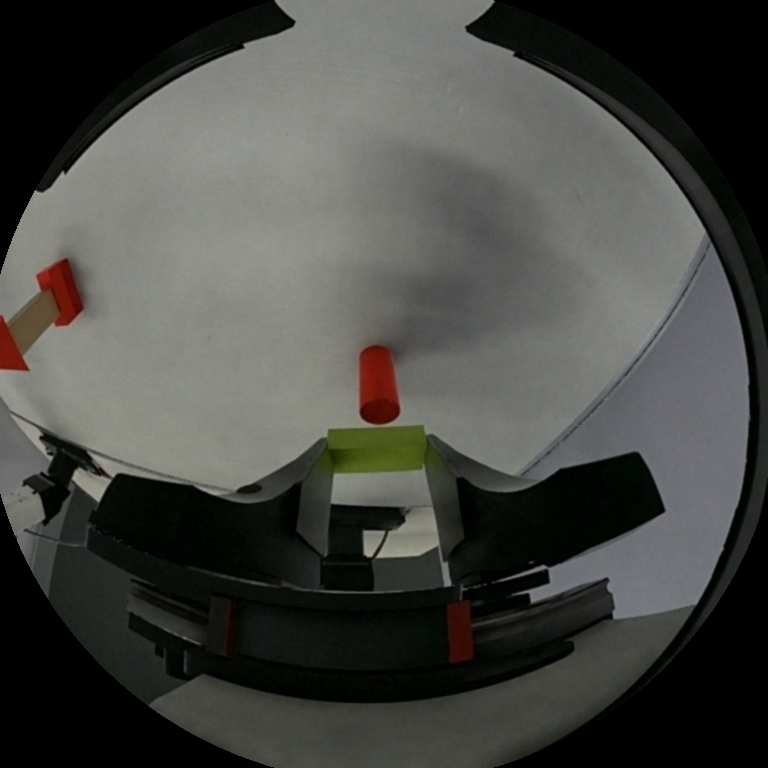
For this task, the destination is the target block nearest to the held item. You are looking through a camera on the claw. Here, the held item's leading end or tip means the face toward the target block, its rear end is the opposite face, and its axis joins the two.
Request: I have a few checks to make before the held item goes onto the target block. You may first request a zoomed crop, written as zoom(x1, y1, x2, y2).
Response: zoom(330, 360, 460, 490)
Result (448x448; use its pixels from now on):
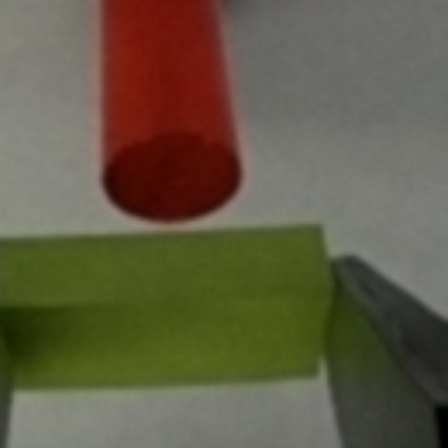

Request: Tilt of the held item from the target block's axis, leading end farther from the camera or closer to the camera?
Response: farther

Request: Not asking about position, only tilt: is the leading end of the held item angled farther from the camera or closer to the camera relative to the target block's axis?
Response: farther

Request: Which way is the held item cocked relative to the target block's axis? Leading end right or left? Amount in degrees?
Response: 1° right

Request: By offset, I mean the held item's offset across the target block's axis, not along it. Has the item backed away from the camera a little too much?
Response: Yes

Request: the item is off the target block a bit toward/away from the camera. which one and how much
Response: away, 2 mm

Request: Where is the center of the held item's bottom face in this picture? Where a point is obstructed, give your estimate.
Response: (160, 279)

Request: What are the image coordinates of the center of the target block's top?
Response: (172, 182)

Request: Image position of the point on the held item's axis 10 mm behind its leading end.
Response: (162, 331)

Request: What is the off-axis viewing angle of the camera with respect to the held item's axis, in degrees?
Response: 54

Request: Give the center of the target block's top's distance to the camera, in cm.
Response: 16.3 cm

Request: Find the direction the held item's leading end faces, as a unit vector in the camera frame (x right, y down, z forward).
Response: [-0.04, -0.68, 0.74]

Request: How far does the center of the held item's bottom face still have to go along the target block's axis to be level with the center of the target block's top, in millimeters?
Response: 19 mm

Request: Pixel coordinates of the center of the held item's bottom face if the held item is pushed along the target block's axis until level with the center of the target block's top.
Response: (154, 190)
